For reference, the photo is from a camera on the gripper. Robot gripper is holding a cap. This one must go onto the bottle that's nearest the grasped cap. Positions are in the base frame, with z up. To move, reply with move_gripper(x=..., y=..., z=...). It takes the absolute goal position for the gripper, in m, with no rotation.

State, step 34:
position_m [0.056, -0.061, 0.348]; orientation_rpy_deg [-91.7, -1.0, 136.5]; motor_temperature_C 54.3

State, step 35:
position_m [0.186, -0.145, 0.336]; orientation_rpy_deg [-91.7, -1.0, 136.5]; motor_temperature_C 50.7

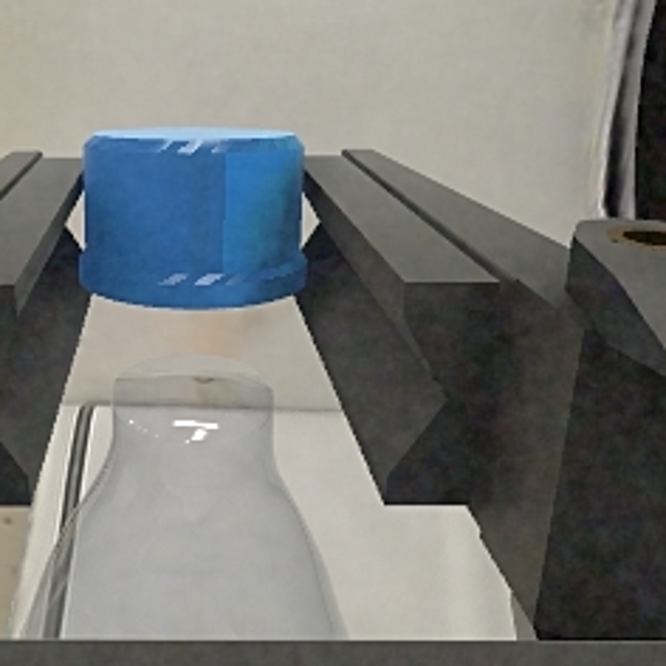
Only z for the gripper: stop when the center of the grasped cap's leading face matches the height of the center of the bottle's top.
move_gripper(x=0.186, y=-0.145, z=0.315)

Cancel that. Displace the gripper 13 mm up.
move_gripper(x=0.186, y=-0.145, z=0.349)

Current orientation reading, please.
[-91.7, -1.0, 136.5]
